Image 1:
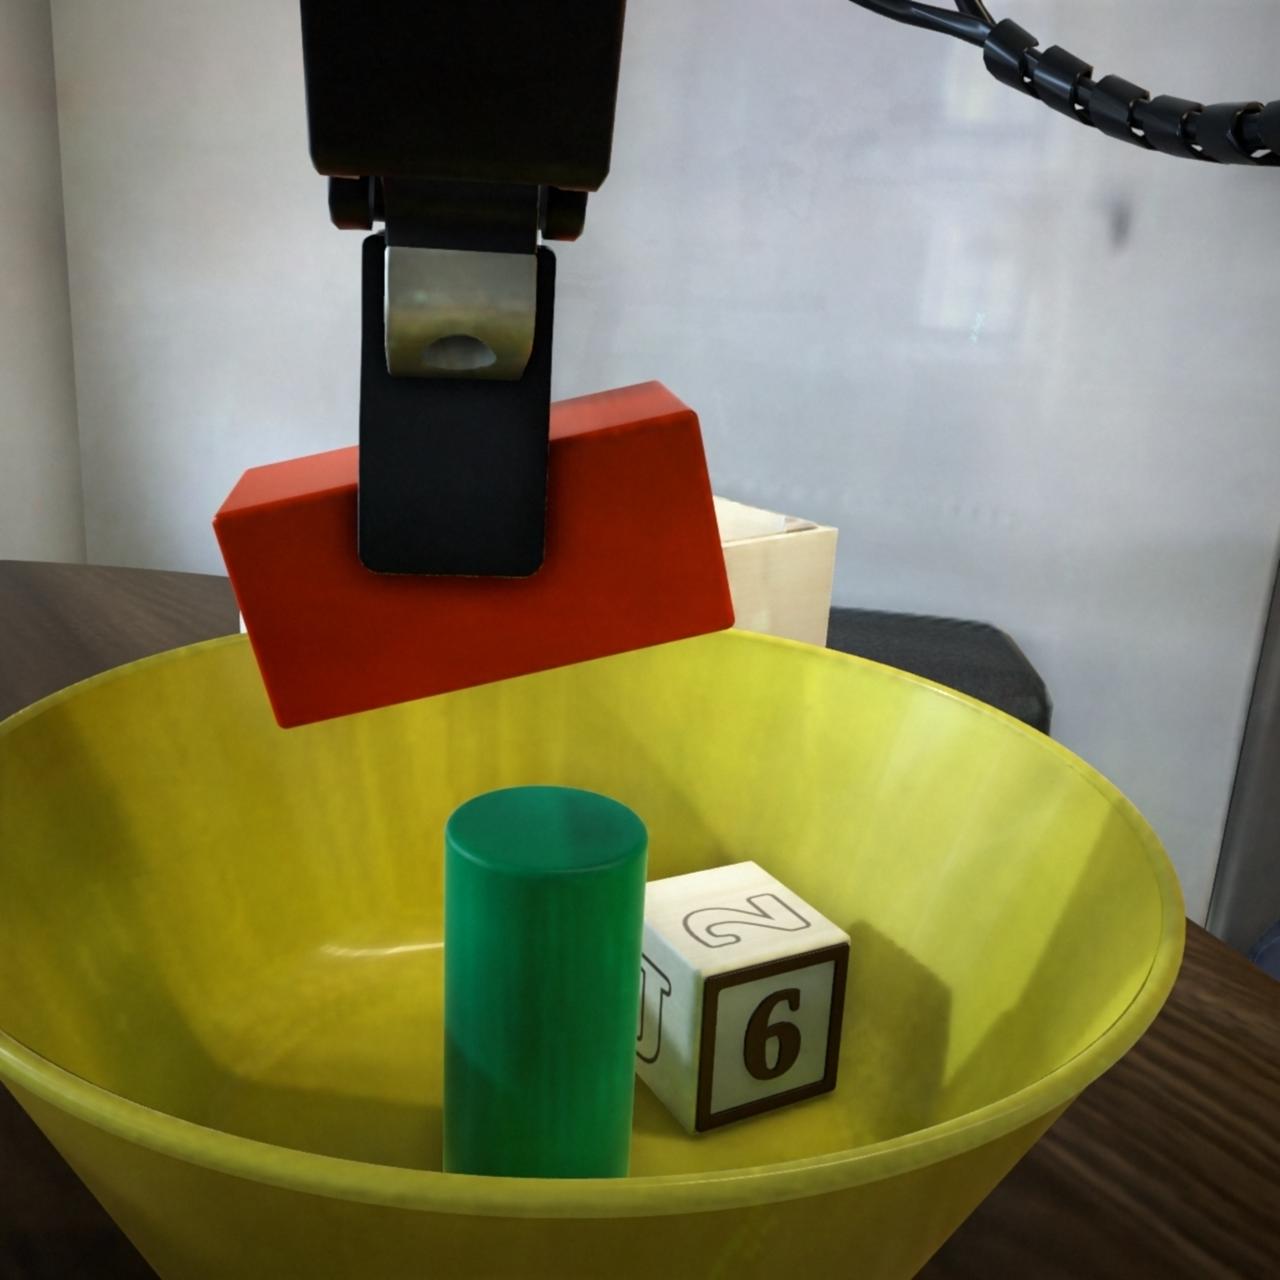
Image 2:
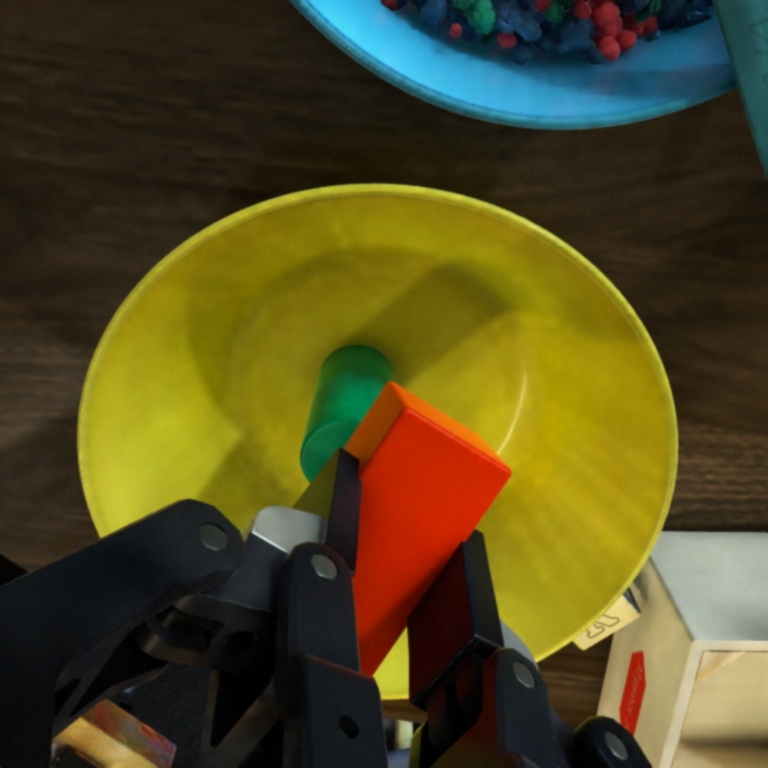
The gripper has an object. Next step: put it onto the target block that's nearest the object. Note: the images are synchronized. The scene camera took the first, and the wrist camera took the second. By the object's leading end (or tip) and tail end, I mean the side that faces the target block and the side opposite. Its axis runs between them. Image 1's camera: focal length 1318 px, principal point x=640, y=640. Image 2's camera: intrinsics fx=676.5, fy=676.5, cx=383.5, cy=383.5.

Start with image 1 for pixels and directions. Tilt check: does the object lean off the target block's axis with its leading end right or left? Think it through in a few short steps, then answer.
Leading end at x=506, y=648
10 mm back along its center line: x=490, y=580
If it were straight, that would be at x=509, y=578
The difference has a component of 18.8 px left
At about 7.44 px/mm, that's 18.8 / 7.44 = 2.5 mm
Its tail end leans asin(2.5 / 10) = 14° that way, so its leading end points right
Answer: Right

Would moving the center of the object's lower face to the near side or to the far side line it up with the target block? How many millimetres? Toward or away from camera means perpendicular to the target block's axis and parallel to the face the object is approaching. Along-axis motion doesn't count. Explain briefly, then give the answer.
Image 1: leading end at x=506, y=648, target block at x=547, y=824
Image 2: leading end at x=371, y=502, target block at x=347, y=461
Let g be the gap along the axis, d the offset away from image 1's camera, and s the offset to the right in image 1
s ≈ -6.7 mm
In image 1 it looks 23.7 mm out along the axis: 0.9 g + 0.44 d + 0.01 s = 23.7
In image 2 it looks 7.1 mm across the axis (right is positive): 0.85 d - 0.53 s = 7.1
Solving: g = 24.4 mm, d = 4.2 mm
Answer: Near side, 4.2 mm

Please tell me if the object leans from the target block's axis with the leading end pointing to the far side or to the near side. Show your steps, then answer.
If it were straight, the object would be seen about 72° from end-on
It's seen about 71° from end-on
Its tail end leans 72 - 71 = 1° to the near side, so its leading end points to the far side
Answer: Far side

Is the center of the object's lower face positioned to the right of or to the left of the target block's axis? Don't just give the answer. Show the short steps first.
Leading end at x=506, y=648, target block at x=547, y=824
Gap along the axis ≈ 24.4 mm
Pushed straight on, it lands at x=501, y=809
Its miss has a component of 47.2 px left
Scale that way ≈ 7.07 px/mm
Offset = 47.2 / 7.07 = 6.7 mm
Answer: Left

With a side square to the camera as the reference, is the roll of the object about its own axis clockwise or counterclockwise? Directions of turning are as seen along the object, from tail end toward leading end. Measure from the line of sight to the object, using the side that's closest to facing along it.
Clockwise
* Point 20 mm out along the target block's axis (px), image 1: x=554, y=690
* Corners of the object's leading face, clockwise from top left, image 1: x=301, y=662, x=697, y=571, x=739, y=632, x=280, y=739
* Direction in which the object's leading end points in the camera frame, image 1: [0.19, 0.92, 0.34]
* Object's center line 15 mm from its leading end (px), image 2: x=378, y=526
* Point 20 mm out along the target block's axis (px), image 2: x=343, y=500
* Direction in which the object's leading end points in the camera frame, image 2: [-0.12, -0.21, 0.97]
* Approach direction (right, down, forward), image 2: [0.01, -0.42, 0.91]
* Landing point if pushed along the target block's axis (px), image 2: x=373, y=454
